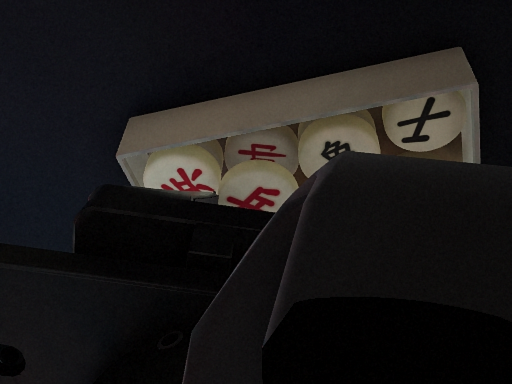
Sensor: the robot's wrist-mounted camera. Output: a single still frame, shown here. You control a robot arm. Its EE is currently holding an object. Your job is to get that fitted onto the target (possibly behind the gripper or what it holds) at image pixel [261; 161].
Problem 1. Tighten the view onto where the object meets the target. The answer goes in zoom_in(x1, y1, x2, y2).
zoom_in(180, 90, 340, 250)
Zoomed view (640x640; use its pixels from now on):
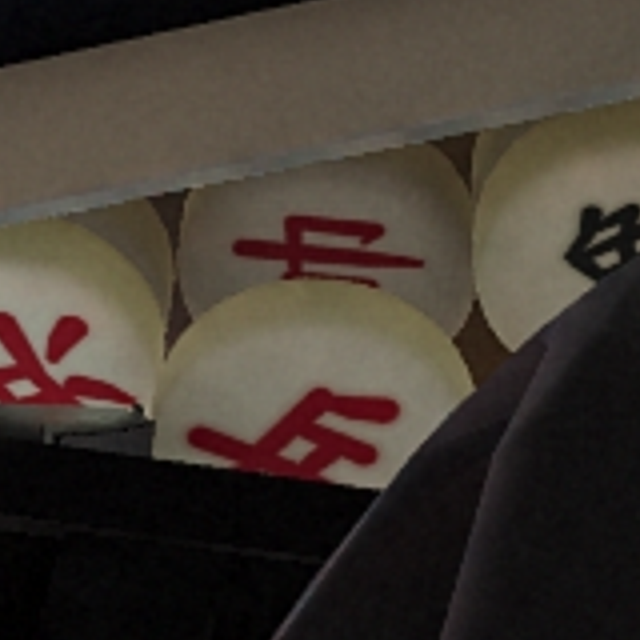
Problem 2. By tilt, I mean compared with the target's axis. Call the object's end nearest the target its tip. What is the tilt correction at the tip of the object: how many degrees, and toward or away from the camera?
8° toward the camera
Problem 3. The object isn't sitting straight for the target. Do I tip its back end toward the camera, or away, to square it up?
Away
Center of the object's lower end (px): [315, 406]
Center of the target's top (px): [326, 286]
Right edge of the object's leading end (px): [475, 415]
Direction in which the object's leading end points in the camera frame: [0.03, -0.57, 0.82]
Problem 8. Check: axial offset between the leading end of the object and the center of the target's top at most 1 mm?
No
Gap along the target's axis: 15.5 mm
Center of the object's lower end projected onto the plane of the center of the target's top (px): [323, 287]
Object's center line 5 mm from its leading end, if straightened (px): [312, 447]
